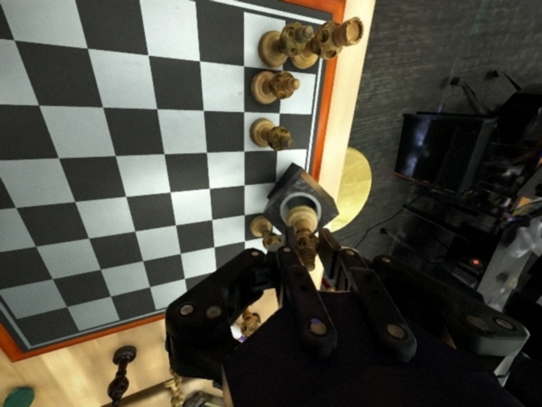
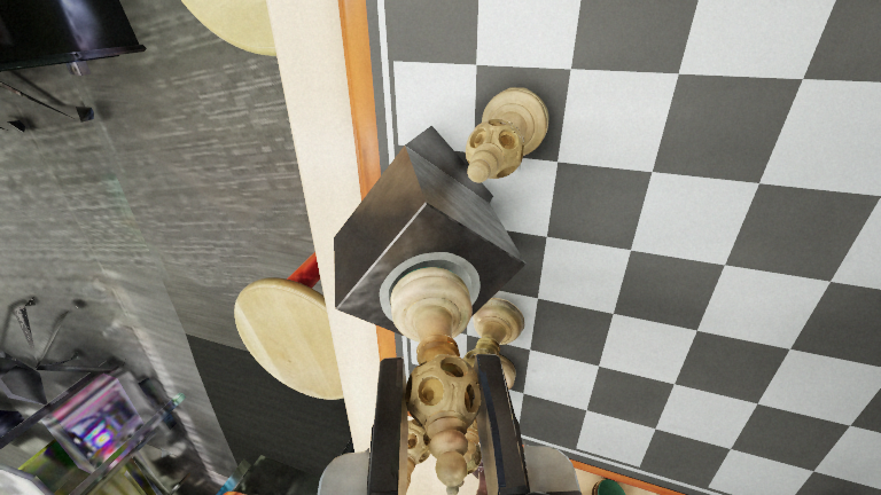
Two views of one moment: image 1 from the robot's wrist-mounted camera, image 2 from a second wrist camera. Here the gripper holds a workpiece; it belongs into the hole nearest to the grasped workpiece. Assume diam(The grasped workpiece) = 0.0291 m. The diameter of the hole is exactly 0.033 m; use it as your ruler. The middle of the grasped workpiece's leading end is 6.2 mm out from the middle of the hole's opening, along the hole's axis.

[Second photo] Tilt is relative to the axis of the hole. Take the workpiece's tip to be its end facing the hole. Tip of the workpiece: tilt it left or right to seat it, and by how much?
Left by 6°

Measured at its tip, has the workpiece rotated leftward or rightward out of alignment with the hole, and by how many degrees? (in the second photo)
Rightward, 6°

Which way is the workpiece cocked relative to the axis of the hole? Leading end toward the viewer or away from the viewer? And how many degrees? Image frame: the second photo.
6° away

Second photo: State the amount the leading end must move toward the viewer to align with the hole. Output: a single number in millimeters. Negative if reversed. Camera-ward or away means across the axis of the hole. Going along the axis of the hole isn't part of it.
-4.3
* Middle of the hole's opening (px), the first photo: [300, 211]
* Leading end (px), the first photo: [301, 218]
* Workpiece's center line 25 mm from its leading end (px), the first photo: [304, 232]
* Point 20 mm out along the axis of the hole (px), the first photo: [299, 220]
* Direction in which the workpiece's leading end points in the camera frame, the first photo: [0.04, -0.41, 0.91]
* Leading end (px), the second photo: [430, 297]
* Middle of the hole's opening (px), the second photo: [430, 293]
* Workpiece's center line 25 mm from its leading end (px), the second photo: [435, 346]
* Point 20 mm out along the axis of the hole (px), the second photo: [441, 331]
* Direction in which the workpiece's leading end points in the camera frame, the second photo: [-0.09, -0.53, 0.84]
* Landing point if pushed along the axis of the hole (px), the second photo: [427, 286]
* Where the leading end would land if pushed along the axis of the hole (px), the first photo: [301, 215]
